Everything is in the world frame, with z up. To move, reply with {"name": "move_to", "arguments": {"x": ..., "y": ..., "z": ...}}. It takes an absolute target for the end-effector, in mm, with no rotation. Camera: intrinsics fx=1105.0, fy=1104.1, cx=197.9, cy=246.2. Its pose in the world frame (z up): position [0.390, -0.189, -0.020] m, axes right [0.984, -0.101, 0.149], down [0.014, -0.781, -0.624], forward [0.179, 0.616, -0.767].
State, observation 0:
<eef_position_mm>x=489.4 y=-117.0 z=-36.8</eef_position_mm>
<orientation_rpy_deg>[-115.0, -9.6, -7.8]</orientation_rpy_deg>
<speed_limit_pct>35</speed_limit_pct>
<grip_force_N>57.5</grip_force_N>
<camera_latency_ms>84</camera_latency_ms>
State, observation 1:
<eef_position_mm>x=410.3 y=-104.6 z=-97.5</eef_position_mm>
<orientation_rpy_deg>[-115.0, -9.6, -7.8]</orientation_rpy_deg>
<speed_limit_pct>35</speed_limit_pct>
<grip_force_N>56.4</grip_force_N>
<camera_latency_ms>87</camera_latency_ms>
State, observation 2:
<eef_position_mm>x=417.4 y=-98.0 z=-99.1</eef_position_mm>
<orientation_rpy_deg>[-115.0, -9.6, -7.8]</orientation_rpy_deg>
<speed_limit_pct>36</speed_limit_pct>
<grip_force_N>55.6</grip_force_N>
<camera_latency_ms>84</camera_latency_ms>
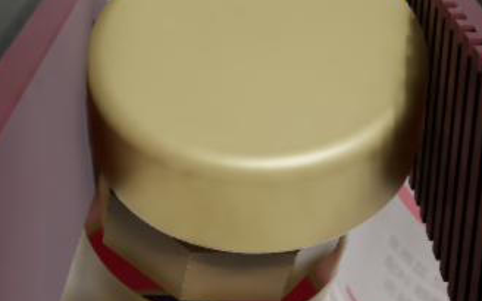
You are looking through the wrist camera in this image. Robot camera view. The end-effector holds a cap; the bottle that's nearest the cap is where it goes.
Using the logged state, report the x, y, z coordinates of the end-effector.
x=417.4 y=-98.0 z=-99.1
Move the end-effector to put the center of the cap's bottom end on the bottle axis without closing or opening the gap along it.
{"name": "move_to", "arguments": {"x": 415.6, "y": -97.5, "z": -99.1}}
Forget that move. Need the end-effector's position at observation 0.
x=489.4 y=-117.0 z=-36.8
